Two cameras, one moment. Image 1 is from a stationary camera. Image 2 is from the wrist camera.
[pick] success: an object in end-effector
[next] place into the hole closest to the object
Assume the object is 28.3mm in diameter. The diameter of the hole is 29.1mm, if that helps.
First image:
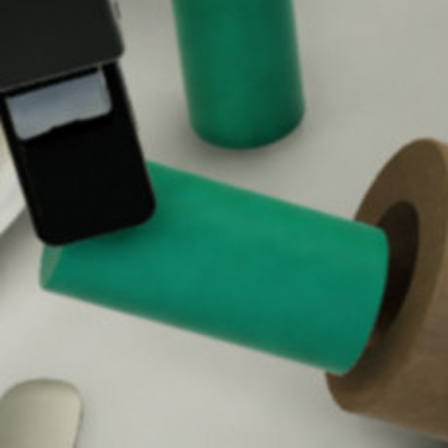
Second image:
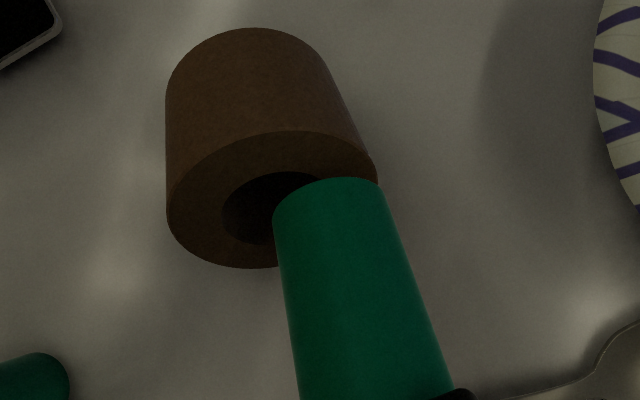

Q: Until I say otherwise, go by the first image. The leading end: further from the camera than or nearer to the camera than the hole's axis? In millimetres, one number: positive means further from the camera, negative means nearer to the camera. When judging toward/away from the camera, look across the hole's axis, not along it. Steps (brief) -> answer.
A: The first image: leading end at x=360, y=302, hole at x=384, y=273
The second image: leading end at x=329, y=212, hole at x=278, y=211
Let g be the gap along the axis, d the offset away from the first image's camera, and s the offset downward in the first image
s ≈ 6.4 mm
In the first image it looks 2.5 mm out along the axis: 0.93 g + 0.35 d = 2.5
In the second image it looks 11.9 mm across the axis (right is positive): -0.67 d + 0.75 s = 11.9
Solving: g = 6.7 mm, d = -10.6 mm
Final answer: -10.6

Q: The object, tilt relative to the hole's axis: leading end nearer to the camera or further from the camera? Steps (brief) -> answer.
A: If it were straight, the object would be seen about 70° from end-on
It's seen about 75° from end-on
Its rear end leans 75 - 70 = 5° further from the camera, so its leading end points nearer to the camera
Final answer: nearer
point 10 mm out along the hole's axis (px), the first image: x=336, y=258
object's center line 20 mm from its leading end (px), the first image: x=259, y=272
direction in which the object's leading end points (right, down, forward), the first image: [0.95, 0.28, 0.12]
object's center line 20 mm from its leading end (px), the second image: x=348, y=288
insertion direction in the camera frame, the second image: [-0.24, -0.74, 0.62]
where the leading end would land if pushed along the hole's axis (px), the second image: x=322, y=192
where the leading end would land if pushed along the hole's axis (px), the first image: x=393, y=312

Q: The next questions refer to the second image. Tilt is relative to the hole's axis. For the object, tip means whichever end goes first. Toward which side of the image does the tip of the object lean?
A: Right
